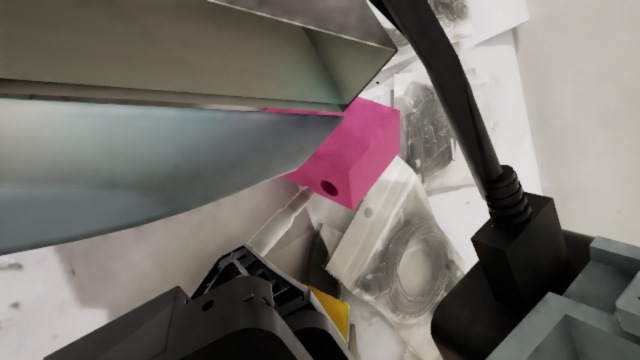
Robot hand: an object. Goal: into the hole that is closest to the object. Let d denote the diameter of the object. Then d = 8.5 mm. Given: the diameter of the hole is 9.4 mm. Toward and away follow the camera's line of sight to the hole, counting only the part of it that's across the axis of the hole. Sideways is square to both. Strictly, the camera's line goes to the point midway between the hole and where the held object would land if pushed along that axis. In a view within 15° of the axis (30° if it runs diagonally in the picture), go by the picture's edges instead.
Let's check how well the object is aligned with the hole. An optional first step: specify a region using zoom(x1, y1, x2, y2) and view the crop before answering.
zoom(270, 160, 370, 260)
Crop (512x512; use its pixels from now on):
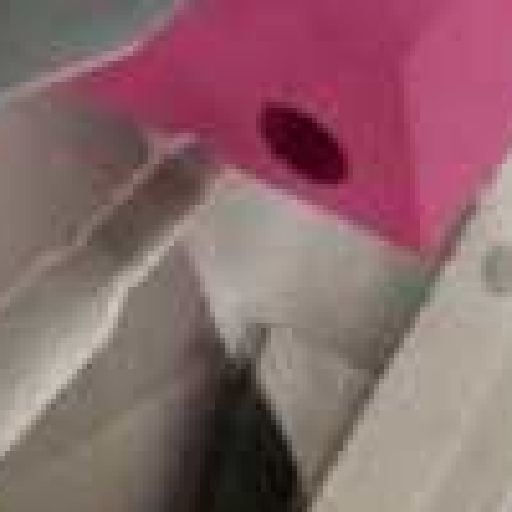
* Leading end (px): (203, 157)
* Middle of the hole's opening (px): (303, 145)
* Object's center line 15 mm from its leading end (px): (97, 272)
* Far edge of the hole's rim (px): (285, 165)
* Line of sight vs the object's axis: 62°
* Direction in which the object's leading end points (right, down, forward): [0.58, -0.64, 0.50]
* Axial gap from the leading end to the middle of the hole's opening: 2.6 mm
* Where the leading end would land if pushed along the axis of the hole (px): (220, 137)
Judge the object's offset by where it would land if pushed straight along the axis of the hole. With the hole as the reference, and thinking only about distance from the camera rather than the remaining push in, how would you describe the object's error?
Further from the camera than the target
